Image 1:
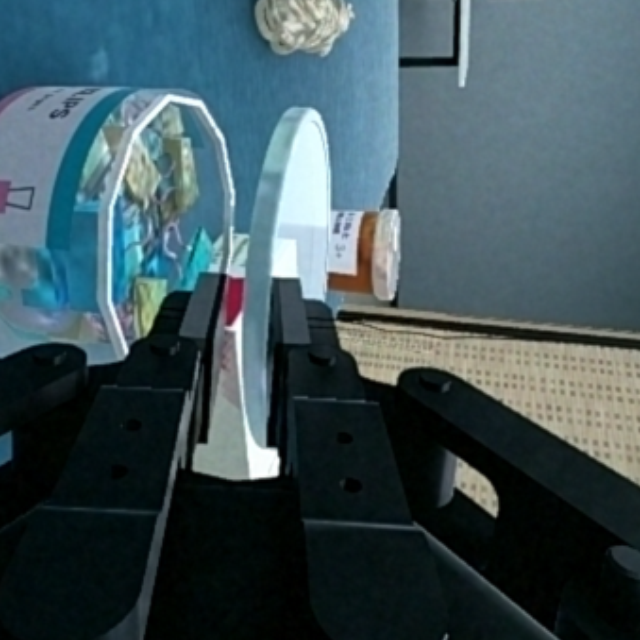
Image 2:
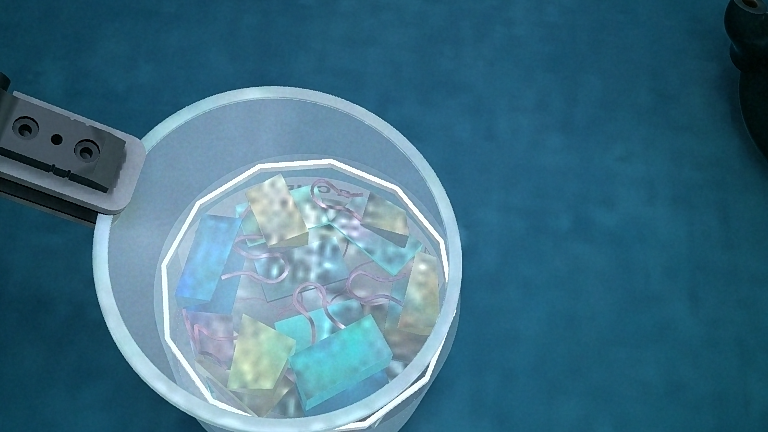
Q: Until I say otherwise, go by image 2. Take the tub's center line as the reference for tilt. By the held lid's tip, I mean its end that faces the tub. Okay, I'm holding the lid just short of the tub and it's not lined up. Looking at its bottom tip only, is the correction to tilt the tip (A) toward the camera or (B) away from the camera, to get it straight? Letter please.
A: A
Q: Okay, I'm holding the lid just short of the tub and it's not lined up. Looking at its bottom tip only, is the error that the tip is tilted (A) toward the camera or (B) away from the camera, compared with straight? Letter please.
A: B
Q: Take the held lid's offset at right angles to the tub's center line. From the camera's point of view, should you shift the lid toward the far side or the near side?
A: The far side
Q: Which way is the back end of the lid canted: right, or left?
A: It's canted right.
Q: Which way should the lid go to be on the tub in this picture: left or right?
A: right
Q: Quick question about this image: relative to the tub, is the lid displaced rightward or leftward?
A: It's displaced leftward.
